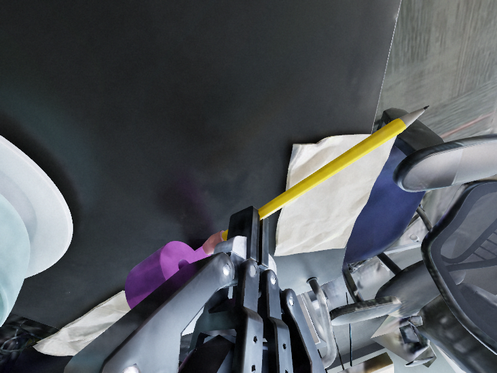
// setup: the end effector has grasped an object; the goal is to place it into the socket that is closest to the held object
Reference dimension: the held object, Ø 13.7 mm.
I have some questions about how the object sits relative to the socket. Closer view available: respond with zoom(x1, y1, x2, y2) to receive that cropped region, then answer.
zoom(140, 210, 240, 310)
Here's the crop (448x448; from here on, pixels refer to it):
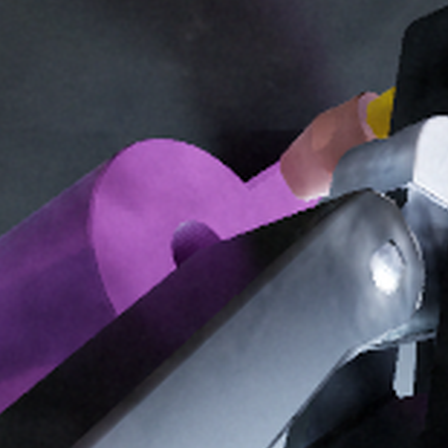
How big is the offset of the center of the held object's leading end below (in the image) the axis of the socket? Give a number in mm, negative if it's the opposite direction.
-2.8
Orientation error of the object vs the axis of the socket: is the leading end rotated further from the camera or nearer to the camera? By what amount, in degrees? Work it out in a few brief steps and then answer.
Leading end at (290, 180)
20 mm back along its center line: (371, 128)
If it were straight, that would be at (378, 121)
The difference has a component of 8.2 px nearer to the camera
At about 2.57 px/mm, that's 8.2 / 2.57 = 3.2 mm
Its tail end leans asin(3.2 / 20) = 9° that way, so its leading end points further from the camera
So: 9° further
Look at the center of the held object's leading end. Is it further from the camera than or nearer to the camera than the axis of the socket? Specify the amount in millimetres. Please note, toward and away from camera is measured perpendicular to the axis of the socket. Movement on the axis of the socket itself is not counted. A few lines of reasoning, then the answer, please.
Leading end at (290, 180), socket at (203, 258)
Gap along the axis ≈ 23.2 mm
Pushed straight in, it lands at (193, 246)
Its miss has a component of 1.6 px nearer to the camera
Scale that way ≈ 3.67 px/mm
Offset = 1.6 / 3.67 = 0.4 mm
So: 0.4 mm nearer
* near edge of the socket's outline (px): (179, 275)
